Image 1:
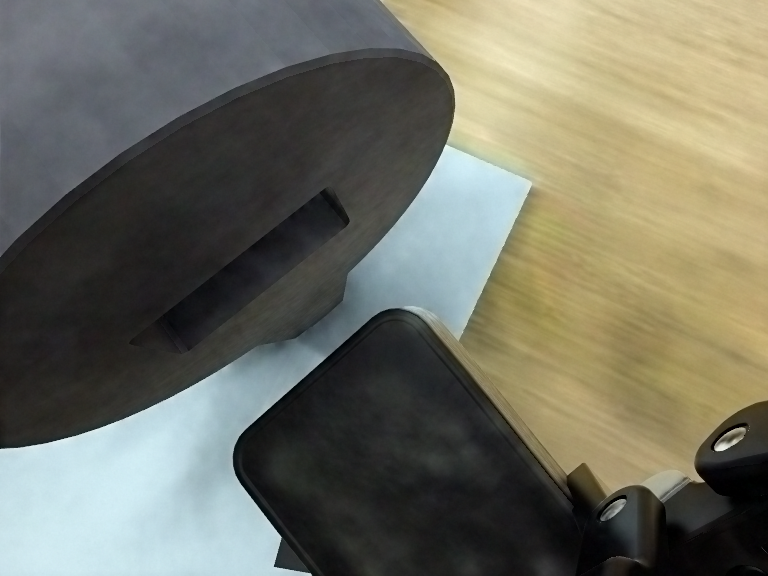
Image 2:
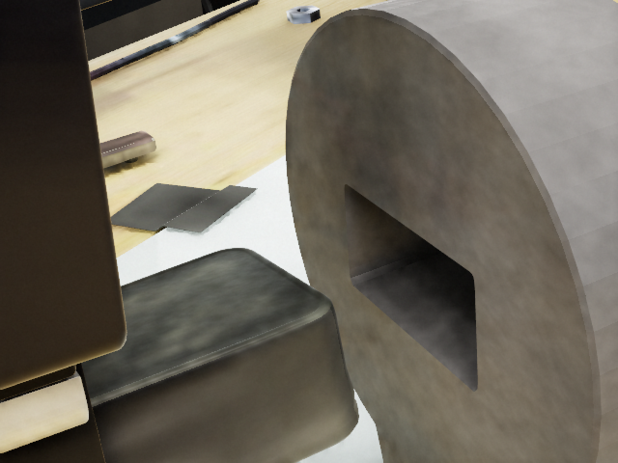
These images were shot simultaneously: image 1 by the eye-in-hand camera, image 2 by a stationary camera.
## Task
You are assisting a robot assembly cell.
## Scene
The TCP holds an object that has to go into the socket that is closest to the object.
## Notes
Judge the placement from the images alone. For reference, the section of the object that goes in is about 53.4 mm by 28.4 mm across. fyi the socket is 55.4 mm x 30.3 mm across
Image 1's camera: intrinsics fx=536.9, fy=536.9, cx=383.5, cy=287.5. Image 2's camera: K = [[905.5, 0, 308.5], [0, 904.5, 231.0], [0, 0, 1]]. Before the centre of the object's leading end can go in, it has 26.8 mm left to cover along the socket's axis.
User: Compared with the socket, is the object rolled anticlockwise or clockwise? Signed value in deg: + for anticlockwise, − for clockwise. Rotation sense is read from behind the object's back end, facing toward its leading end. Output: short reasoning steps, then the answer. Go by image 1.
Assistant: Across its leading end, its midline runs from [252, 427] to [395, 300]
Matched to the socket, that would run from [246, 429] to [397, 302]
So it's rolled about 10° anticlockwise
=> +10
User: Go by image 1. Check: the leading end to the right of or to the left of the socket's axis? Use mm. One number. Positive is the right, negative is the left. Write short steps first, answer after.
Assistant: Leading end at [322, 365], socket at [251, 276]
Gap along the axis ≈ 26.8 mm
Pushed straight in, it lands at [254, 277]
Its miss has a component of 2.4 px to the right
Scale that way ≈ 4.28 px/mm
Offset = 2.4 / 4.28 = 0.6 mm
=> +0.6
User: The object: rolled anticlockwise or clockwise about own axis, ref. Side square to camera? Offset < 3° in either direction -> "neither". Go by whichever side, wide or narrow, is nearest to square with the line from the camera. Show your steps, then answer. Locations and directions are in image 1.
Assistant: Across its leading end, its midline runs from [252, 427] to [395, 300]
Square to the camera, that would run from [243, 430] to [397, 304]
So it's rolled about 16° anticlockwise
=> anticlockwise
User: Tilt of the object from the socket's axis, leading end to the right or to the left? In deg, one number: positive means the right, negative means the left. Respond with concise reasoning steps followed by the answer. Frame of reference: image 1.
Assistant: Leading end at [322, 365]
50 mm back along its center line: [467, 543]
If it were straight, that would be at [463, 548]
The difference has a component of 5.5 px to the right
At about 4.73 px/mm, that's 5.5 / 4.73 = 1.2 mm
Its back end leans asin(1.2 / 50) = 1° that way, so its leading end points to the left
=> -1
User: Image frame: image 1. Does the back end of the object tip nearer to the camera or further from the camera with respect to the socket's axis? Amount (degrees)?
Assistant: 0°
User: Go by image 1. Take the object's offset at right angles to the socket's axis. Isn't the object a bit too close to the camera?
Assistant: No
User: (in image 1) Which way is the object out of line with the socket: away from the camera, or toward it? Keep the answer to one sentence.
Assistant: It is out of line away from the camera.
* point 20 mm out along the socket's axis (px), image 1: [302, 342]
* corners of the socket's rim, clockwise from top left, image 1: [122, 346], [333, 181], [350, 223], [184, 354]
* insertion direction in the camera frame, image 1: [-0.63, -0.76, 0.17]
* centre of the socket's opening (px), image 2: [405, 280]
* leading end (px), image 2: [304, 325]
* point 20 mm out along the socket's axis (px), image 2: [329, 308]
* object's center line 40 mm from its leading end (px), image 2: [135, 394]
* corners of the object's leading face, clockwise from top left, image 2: [251, 243], [343, 300], [366, 421], [274, 345]
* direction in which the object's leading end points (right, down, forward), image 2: [0.87, -0.32, 0.38]
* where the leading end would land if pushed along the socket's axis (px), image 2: [406, 287]
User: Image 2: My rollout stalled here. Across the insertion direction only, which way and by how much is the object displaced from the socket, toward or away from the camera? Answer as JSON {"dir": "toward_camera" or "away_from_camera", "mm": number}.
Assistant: {"dir": "away_from_camera", "mm": 0.7}
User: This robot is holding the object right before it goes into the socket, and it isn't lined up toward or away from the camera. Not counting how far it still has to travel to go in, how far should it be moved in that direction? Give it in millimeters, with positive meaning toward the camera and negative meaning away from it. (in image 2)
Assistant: +0.7 mm
